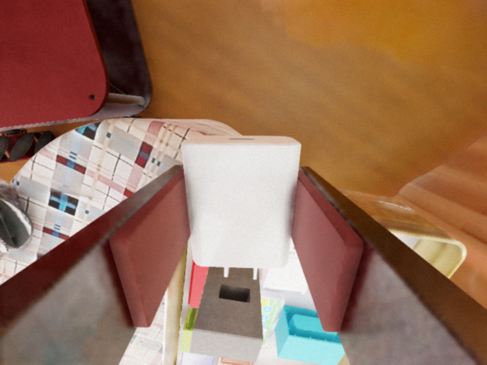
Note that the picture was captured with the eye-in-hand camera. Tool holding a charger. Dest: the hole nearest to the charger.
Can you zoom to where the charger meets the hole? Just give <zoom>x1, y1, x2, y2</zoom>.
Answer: <zoom>150, 120, 370, 340</zoom>
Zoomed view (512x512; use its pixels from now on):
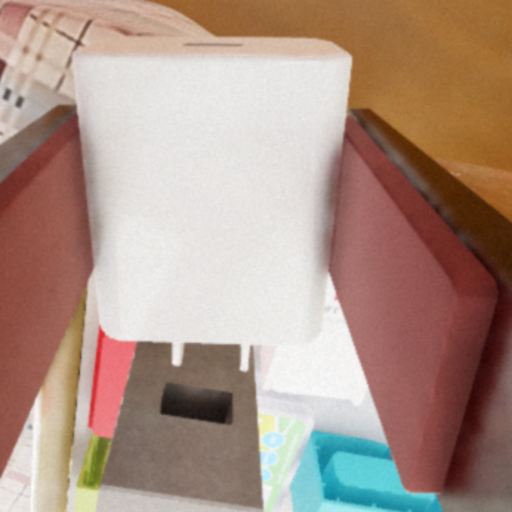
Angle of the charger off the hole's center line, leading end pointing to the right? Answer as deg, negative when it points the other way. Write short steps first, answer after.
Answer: Leading end at (211, 362)
50 mm back along its center line: (211, 113)
If it were straight, that would be at (270, 120)
The difference has a component of 58.6 px to the left
At about 6.5 px/mm, that's 58.6 / 6.5 = 9.0 mm
Its back end leans asin(9.0 / 50) = 10° that way, so its leading end points to the right
Answer: 10
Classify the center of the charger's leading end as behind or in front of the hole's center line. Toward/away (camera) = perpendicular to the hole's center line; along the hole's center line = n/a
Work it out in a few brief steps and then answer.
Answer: Leading end at (211, 362), hole at (197, 402)
Gap along the axis ≈ 16.7 mm
Pushed straight in, it lands at (196, 422)
Its miss has a component of 19.6 px toward the viewer
Scale that way ≈ 4.28 px/mm
Offset = 19.6 / 4.28 = 4.6 mm
Answer: in front
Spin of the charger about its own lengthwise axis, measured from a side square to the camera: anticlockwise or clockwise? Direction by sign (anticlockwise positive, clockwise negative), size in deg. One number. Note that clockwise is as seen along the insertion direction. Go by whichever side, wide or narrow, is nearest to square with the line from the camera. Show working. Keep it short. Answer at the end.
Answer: Across its leading end, its midline runs from (174, 360) to (247, 365)
Square to the camera, that would run from (174, 362) to (247, 362)
So it's rolled about 5° clockwise
Answer: -5
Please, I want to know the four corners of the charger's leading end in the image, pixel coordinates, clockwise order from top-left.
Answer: (176, 349), (247, 354), (247, 377), (172, 372)
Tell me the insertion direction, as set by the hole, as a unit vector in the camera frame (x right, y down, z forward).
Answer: [-0.19, 0.92, 0.35]
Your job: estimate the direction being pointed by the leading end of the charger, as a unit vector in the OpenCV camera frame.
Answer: [-0.01, 0.94, 0.35]
